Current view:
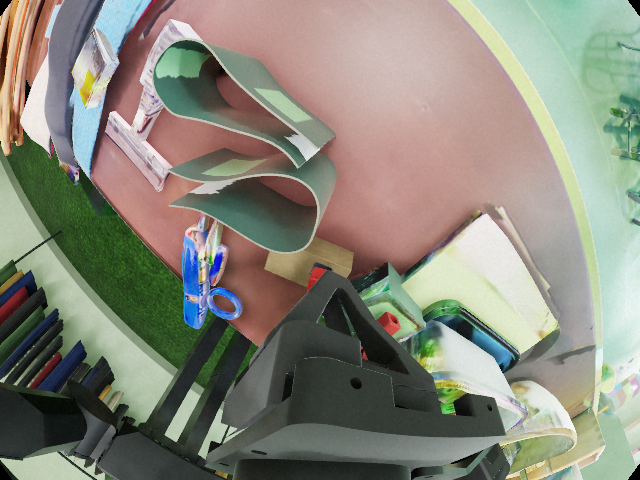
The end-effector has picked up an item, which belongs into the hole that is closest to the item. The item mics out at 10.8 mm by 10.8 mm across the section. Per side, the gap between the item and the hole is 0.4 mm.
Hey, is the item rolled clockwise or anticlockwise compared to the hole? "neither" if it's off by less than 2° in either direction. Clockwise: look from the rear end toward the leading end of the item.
Anticlockwise
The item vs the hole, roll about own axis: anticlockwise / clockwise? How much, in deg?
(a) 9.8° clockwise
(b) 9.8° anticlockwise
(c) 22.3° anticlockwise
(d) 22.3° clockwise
b
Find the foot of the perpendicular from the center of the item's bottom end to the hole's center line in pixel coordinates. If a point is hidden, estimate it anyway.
(318, 280)
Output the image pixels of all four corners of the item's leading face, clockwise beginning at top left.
(313, 265), (332, 270), (328, 285), (310, 280)
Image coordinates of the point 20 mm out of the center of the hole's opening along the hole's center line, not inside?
(314, 293)
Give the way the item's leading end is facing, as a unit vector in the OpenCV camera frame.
[0.17, -0.45, 0.88]
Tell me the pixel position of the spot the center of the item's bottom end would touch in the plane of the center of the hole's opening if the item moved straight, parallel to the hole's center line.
(323, 267)
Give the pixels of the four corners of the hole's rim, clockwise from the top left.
(315, 261), (333, 269), (326, 283), (309, 276)
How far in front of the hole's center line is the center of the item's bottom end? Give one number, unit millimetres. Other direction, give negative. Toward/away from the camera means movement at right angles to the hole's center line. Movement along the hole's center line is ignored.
3.9
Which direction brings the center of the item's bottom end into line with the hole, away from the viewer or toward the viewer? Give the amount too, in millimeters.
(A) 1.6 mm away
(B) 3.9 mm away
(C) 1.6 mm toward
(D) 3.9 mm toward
B
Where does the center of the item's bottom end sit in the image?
(321, 275)
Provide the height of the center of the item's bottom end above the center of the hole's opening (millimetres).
8.0
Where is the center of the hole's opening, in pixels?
(321, 272)
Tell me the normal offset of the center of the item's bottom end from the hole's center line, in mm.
3.9
